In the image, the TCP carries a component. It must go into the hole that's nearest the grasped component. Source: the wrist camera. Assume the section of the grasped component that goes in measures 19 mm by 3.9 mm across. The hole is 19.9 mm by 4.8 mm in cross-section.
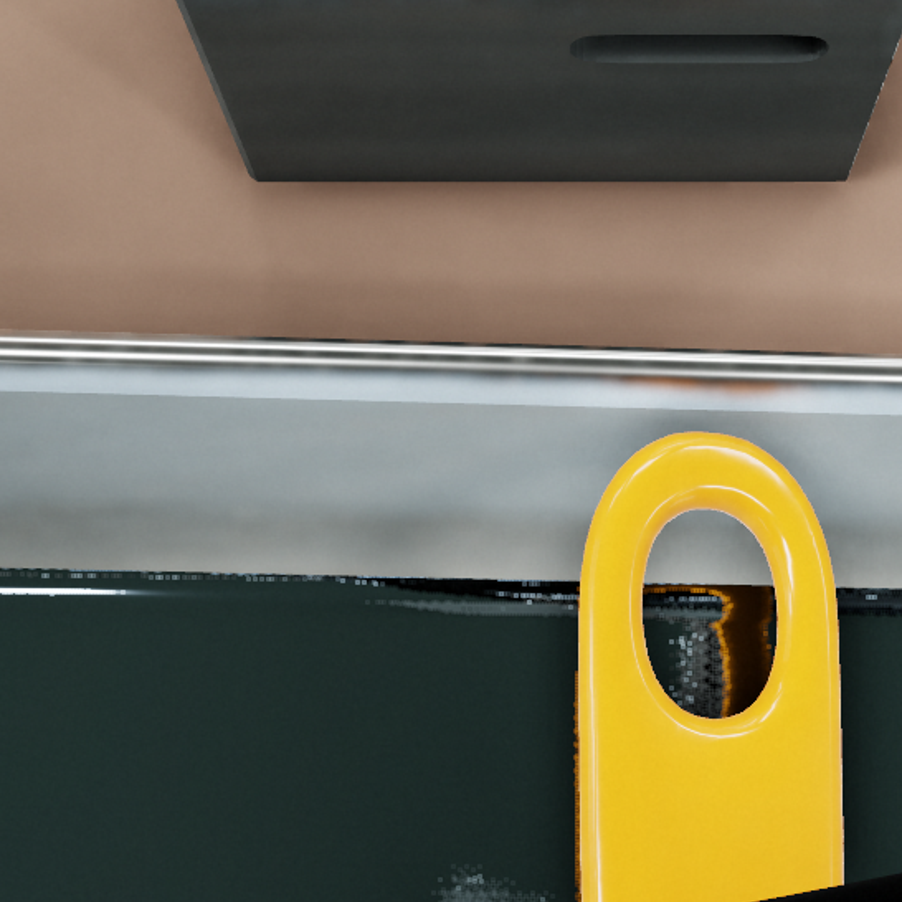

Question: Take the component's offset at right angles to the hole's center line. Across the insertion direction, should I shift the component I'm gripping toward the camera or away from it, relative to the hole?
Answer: I should shift it away from the camera.
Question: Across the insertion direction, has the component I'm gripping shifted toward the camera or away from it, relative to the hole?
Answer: It has shifted toward the camera.
